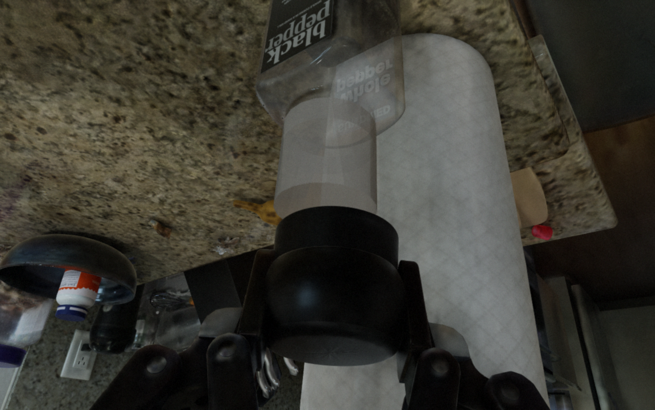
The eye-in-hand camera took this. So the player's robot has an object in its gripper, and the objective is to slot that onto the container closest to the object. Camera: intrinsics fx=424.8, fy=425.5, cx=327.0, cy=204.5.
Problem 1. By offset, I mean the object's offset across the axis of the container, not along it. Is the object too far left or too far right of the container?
right
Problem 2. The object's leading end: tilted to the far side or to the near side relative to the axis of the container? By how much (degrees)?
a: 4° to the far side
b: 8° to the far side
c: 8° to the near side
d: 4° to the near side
a
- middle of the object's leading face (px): (336, 238)
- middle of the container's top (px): (325, 209)
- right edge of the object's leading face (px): (397, 243)
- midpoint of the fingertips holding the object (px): (334, 266)
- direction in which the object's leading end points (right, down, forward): [0.07, -0.84, 0.55]
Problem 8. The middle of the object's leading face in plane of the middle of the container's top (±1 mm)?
no
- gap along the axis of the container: 12.5 mm
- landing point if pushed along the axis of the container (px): (337, 210)
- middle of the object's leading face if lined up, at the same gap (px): (323, 238)
